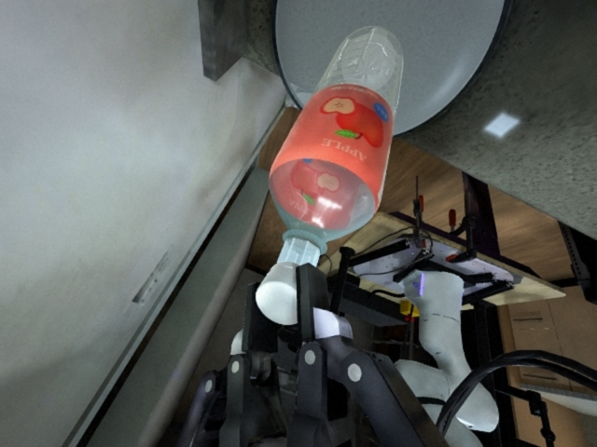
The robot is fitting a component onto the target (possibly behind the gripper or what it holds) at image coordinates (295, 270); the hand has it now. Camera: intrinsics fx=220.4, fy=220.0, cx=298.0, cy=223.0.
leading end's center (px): [291, 282]
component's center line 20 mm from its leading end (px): [279, 304]
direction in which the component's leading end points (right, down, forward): [0.30, -0.38, 0.87]
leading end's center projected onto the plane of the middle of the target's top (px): [295, 270]
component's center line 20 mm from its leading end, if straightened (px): [280, 314]

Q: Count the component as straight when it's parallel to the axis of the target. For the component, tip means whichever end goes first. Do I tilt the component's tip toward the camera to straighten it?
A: Yes.

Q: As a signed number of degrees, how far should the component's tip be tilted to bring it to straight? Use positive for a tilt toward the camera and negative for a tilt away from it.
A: +32.1°

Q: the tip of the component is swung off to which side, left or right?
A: right

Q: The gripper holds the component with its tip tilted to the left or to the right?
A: The tip is tilted to the right.

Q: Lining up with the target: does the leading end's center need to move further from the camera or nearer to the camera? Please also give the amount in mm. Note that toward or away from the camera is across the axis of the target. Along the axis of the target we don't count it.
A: 0 mm
